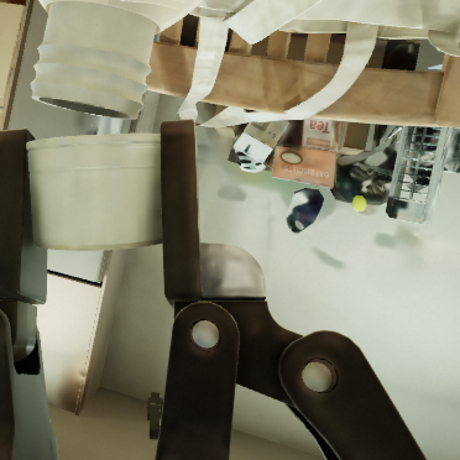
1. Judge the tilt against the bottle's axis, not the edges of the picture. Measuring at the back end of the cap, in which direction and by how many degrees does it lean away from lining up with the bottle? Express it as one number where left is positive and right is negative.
-14°

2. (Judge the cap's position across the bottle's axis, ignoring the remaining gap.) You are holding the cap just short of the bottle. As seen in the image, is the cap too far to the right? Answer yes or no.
Yes

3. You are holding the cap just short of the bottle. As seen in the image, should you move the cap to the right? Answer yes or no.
No
